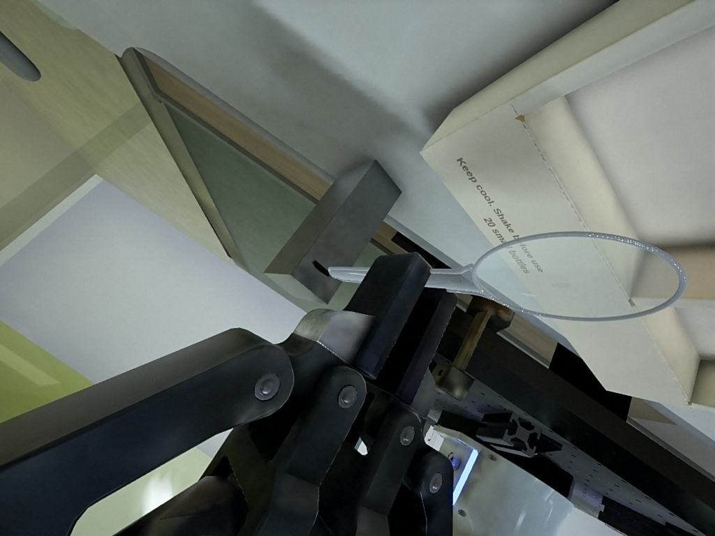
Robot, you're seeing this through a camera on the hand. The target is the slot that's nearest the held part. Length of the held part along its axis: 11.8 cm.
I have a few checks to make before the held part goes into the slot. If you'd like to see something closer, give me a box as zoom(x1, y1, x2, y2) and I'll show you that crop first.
zoom(280, 210, 380, 310)
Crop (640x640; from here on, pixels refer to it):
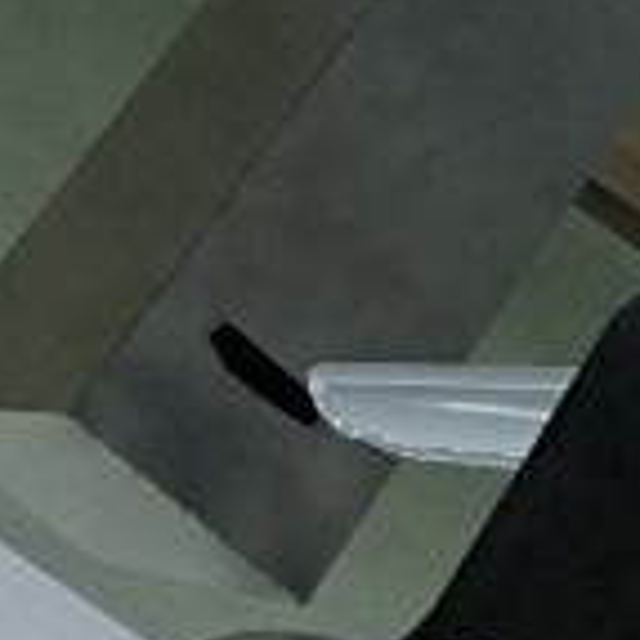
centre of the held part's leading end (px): x=334, y=413
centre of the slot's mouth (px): x=265, y=377
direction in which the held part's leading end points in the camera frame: [-0.56, 0.00, 0.83]

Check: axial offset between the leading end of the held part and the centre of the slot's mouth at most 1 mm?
no
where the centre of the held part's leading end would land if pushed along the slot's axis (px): x=290, y=411

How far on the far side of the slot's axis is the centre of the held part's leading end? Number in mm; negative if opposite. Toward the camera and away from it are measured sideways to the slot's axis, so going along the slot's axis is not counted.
2.3

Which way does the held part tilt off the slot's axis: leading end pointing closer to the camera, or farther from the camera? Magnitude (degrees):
closer, 1 degree

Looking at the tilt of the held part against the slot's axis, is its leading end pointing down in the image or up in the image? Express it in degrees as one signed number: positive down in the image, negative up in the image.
0

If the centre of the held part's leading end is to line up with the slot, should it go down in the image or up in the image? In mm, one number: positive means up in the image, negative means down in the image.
2.5

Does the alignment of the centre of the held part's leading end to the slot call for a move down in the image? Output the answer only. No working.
no
